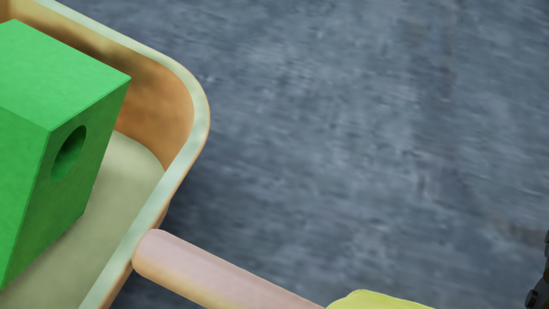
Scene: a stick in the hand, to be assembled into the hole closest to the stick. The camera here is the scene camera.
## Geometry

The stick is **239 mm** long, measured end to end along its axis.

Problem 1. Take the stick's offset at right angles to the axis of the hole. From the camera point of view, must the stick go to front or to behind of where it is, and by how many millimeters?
To behind, 5 mm

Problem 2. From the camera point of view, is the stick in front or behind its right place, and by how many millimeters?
In front, 5 mm

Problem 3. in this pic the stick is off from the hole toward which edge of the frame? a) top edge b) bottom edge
b

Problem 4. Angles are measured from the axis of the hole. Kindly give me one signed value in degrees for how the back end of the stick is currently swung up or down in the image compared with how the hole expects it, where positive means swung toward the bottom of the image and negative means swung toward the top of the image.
-1.8°

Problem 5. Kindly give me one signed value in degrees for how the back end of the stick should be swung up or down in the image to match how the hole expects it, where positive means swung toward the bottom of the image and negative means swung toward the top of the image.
+1.8°

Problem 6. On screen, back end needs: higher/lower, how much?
Lower, 1.8°

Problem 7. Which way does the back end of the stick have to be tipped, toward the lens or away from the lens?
Away from the lens

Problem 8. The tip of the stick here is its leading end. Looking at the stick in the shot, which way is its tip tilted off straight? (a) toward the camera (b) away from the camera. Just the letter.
b
